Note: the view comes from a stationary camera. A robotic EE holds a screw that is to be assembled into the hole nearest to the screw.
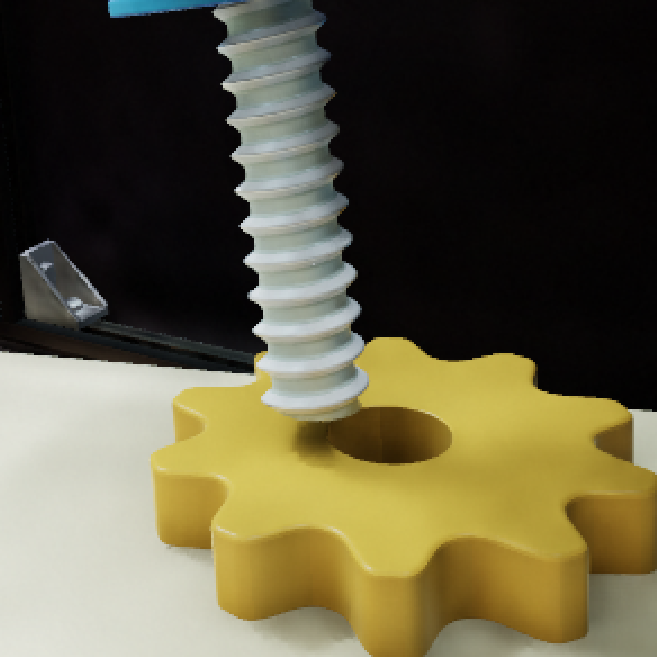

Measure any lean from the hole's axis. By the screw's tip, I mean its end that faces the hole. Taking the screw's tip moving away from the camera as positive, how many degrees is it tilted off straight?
-7°
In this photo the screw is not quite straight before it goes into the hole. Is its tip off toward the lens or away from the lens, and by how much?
Toward the lens, 7°
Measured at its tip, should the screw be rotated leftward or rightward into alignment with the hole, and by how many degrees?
Leftward, 4°
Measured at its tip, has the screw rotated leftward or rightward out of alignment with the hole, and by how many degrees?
Rightward, 4°
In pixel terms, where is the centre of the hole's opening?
[389, 433]
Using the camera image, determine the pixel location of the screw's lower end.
[311, 408]
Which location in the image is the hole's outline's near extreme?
[392, 464]
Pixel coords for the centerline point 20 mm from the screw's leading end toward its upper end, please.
[290, 234]
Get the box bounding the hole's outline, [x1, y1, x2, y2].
[327, 405, 452, 463]
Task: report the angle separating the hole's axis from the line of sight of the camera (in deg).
62°
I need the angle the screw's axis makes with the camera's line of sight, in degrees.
70°
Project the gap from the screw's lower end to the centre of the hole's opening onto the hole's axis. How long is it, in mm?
3.7 mm
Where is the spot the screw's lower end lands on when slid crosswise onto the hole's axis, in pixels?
[387, 403]
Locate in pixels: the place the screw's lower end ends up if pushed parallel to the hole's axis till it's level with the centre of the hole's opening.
[313, 438]
